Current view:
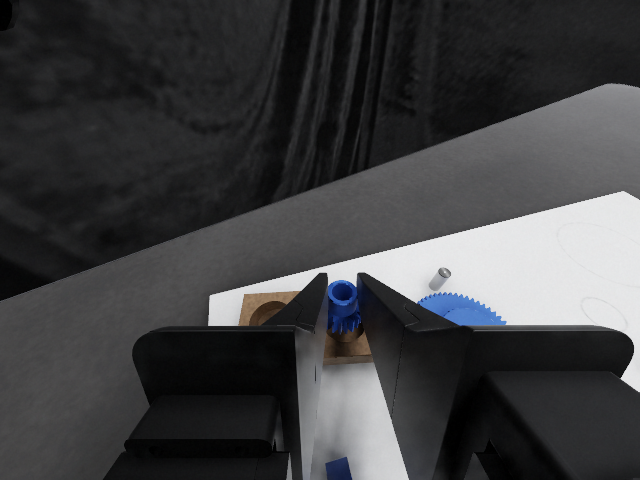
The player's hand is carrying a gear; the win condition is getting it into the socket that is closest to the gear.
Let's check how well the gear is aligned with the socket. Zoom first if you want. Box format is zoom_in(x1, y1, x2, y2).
zoom_in(300, 260, 400, 360)
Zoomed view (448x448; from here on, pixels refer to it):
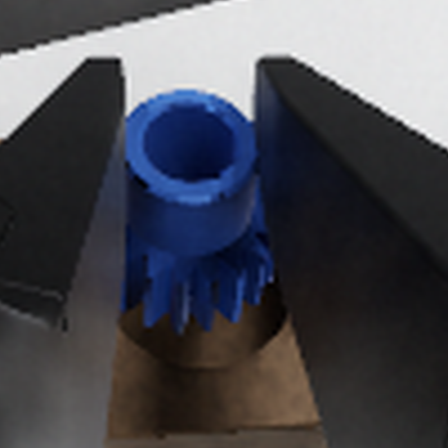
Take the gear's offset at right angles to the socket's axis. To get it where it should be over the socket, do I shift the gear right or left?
right
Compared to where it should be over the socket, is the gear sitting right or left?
left
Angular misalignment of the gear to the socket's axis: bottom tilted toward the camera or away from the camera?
Toward
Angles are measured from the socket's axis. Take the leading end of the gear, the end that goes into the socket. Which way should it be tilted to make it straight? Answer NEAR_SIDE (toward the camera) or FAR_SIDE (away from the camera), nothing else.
FAR_SIDE
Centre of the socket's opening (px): [196, 260]
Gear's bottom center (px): [182, 247]
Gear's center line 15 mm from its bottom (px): [187, 172]
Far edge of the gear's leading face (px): [191, 172]
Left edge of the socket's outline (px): [95, 243]
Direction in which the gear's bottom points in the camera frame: [0.02, 0.78, 0.62]
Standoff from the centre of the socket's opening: 2.9 mm
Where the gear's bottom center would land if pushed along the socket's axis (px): [181, 255]
